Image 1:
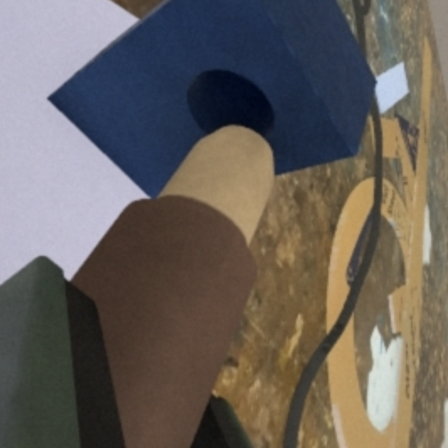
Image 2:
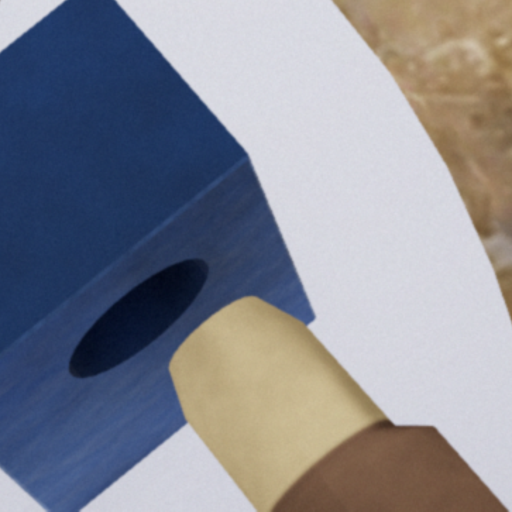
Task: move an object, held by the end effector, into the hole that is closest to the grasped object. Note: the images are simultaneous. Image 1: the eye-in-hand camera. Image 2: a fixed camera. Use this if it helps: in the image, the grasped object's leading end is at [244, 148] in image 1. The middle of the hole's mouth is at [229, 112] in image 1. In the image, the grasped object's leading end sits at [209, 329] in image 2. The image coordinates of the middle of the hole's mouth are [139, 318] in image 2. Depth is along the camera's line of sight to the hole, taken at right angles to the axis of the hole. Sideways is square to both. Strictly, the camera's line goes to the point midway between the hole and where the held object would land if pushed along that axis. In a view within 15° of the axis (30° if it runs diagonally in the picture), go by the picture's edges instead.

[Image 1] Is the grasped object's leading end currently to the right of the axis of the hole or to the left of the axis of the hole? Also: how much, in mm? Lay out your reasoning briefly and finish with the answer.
Leading end at [244, 148], hole at [229, 112]
Gap along the axis ≈ 10.5 mm
Pushed straight in, it lands at [256, 125]
Its miss has a component of 30.3 px right
Scale that way ≈ 3.36 px/mm
Offset = 30.3 / 3.36 = 9.0 mm
Answer: right, 9.0 mm
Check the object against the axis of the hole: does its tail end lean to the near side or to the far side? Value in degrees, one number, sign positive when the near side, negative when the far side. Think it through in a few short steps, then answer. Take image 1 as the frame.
Leading end at [244, 148]
50 mm back along its center line: [156, 306]
If it were straight, that would be at [157, 306]
The difference has a component of 0.9 px to the far side
At about 1.48 px/mm, that's 0.9 / 1.48 = 0.6 mm
Its tail end leans asin(0.6 / 50) = 1° that way, so its leading end points to the near side
Answer: -1
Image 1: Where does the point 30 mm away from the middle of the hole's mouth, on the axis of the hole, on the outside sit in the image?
[184, 182]
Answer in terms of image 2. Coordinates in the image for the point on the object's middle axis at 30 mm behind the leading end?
[330, 474]
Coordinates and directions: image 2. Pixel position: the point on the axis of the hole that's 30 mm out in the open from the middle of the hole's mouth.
[254, 459]
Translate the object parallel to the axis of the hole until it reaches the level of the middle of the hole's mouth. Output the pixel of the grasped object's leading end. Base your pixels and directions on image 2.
[169, 281]
